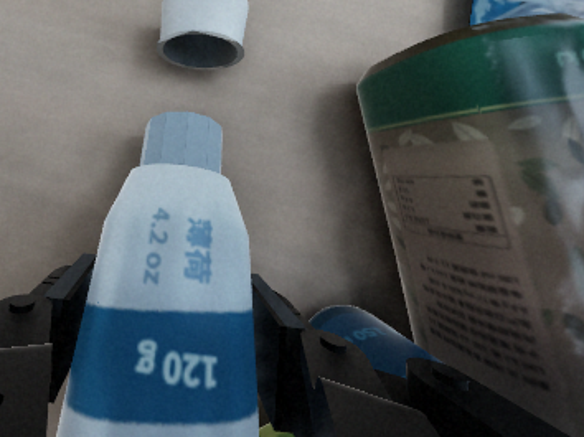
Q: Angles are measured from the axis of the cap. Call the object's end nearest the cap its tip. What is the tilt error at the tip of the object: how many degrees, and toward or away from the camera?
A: 19° away from the camera
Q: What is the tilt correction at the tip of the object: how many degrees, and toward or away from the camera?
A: 19° toward the camera
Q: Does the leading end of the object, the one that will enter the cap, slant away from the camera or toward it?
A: away
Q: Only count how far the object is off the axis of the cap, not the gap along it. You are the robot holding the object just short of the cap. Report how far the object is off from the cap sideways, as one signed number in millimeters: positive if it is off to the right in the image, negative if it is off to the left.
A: -3 mm
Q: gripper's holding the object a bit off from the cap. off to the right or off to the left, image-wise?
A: to the left
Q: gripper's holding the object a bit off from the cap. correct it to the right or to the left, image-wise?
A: to the right
